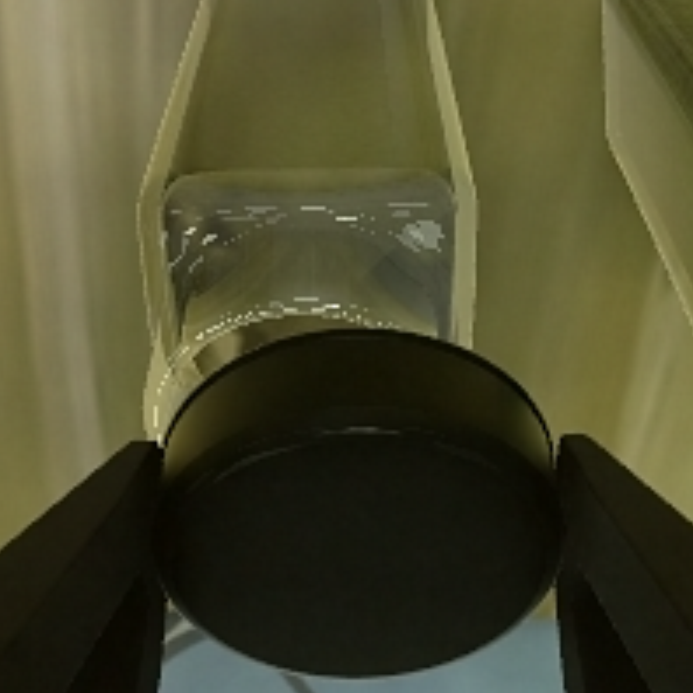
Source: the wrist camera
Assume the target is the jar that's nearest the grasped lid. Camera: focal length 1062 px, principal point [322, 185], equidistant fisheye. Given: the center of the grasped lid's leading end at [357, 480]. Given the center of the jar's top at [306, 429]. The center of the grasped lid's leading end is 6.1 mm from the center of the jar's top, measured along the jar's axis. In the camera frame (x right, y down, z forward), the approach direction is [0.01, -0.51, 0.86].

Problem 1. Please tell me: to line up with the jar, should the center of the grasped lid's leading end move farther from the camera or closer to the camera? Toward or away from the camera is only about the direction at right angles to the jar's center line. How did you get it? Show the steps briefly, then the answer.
Leading end at [357, 480], jar at [306, 429]
Gap along the axis ≈ 6.1 mm
Pushed straight on, it lands at [356, 442]
Its miss has a component of 12.7 px farther from the camera
Scale that way ≈ 6.23 px/mm
Offset = 12.7 / 6.23 = 2.0 mm
=> Closer
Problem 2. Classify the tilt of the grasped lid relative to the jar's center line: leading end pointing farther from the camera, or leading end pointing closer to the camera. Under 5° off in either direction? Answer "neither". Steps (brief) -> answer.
If it were straight, the grasped lid would be seen about 47° from end-on
It's seen about 46° from end-on
Its back end leans 47 - 46 = 1° closer to the camera, so its leading end points farther from the camera
=> neither
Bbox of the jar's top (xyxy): [142, 296, 473, 536]
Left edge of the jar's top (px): [140, 425]
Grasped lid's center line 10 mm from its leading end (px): [358, 548]
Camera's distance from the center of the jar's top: 12.1 cm
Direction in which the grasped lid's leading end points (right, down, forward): [0.01, -0.50, 0.87]
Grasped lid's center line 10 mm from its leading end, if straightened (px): [358, 549]
